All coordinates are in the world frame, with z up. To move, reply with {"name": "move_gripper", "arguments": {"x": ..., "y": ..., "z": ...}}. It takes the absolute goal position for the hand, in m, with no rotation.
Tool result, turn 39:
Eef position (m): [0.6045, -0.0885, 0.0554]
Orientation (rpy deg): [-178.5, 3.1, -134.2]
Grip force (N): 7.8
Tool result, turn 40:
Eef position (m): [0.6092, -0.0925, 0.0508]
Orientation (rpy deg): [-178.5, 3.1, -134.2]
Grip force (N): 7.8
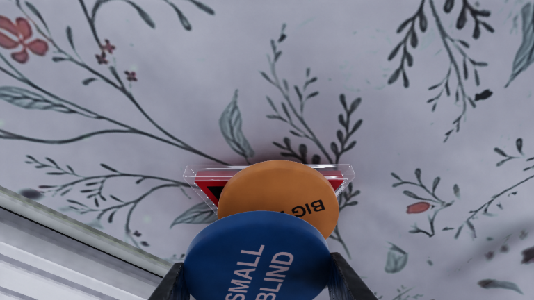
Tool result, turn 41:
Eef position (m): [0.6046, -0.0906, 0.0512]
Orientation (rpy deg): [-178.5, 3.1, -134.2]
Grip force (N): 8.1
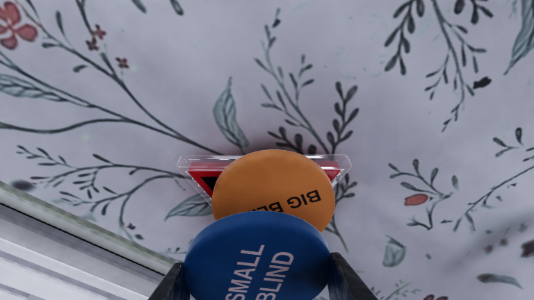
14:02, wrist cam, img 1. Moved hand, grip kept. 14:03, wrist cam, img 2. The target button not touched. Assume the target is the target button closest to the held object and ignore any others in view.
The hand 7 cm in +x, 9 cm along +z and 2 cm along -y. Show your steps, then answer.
Now at [0.6046, -0.0906, 0.0512]
Move by [0.0700, -0.0200, 0.0900]
x: 0.6046 + 0.0700 = 0.6746
y: -0.0906 - 0.0200 = -0.1106
z: 0.0512 + 0.0900 = 0.1412
=> {"name": "move_gripper", "arguments": {"x": 0.6746, "y": -0.1106, "z": 0.1412}}
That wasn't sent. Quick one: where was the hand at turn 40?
[0.6092, -0.0925, 0.0508]
